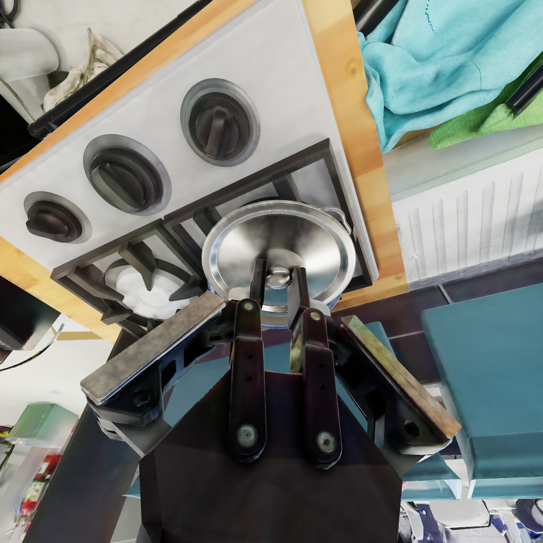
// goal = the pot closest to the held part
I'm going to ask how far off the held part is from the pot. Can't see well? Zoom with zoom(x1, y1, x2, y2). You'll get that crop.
zoom(130, 100, 420, 390)
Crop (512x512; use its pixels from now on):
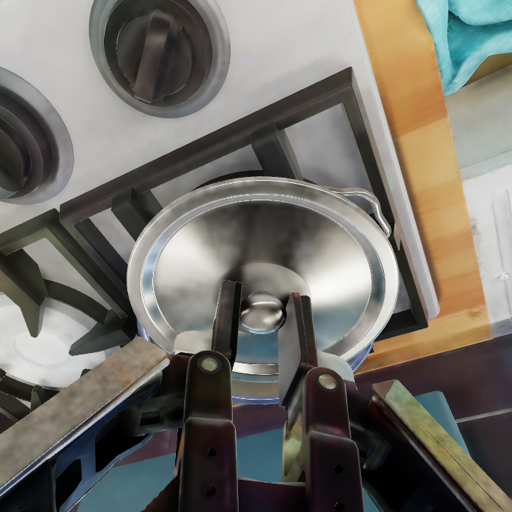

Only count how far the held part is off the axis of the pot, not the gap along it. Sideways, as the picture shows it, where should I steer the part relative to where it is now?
Further left

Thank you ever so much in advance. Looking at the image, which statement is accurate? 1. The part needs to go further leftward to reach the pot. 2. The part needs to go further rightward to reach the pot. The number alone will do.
1

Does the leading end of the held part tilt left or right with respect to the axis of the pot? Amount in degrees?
0 deg

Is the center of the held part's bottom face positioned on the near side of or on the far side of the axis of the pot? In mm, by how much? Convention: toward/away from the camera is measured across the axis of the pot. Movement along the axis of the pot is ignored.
near side, 23.9 mm

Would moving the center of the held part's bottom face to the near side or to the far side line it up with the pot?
far side
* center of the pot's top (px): (256, 335)
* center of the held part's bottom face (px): (261, 293)
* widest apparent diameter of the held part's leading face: 232 px
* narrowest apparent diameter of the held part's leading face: 174 px
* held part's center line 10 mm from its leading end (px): (261, 312)
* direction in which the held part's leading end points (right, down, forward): [0.03, -0.69, 0.73]

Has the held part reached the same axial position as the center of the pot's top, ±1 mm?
yes
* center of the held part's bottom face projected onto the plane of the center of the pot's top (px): (261, 292)
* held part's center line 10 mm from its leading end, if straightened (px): (261, 312)
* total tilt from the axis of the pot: 0 deg
